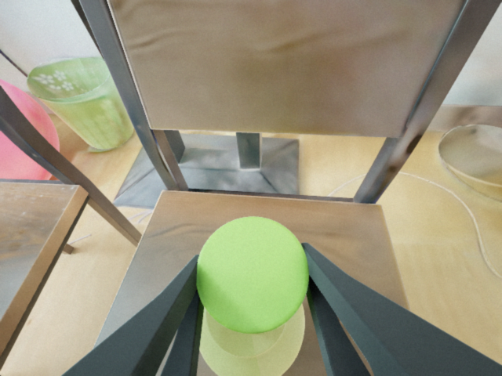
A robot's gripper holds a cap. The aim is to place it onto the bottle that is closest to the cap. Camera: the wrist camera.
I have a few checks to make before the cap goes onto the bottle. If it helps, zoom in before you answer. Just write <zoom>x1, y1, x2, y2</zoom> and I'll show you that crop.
<zoom>140, 146, 370, 376</zoom>
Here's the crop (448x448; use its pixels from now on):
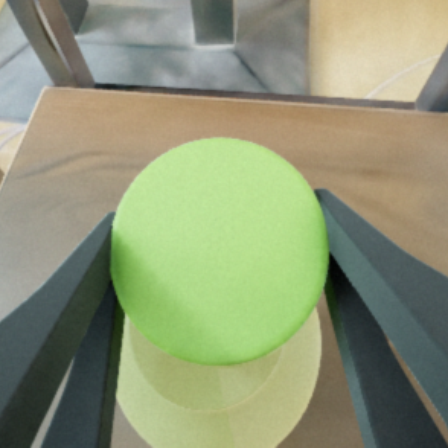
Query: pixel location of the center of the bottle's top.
(206, 311)
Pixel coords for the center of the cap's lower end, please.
(222, 258)
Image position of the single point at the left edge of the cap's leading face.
(130, 259)
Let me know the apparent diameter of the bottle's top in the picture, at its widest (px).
182
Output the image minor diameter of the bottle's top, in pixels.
161
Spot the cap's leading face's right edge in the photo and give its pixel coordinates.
(316, 256)
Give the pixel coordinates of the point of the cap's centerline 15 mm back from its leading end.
(219, 243)
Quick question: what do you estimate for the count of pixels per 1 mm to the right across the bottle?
3.9
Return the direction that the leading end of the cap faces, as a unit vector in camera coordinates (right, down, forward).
[0.06, 0.55, 0.83]
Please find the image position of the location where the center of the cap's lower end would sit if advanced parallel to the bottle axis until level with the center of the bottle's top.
(223, 264)
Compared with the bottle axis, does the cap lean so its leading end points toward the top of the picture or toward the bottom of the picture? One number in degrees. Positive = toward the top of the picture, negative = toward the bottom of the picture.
+2
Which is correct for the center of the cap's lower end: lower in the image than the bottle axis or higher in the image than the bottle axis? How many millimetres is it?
11.4 mm higher
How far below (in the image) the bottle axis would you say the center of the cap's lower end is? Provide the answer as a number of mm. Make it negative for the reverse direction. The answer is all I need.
-11.4
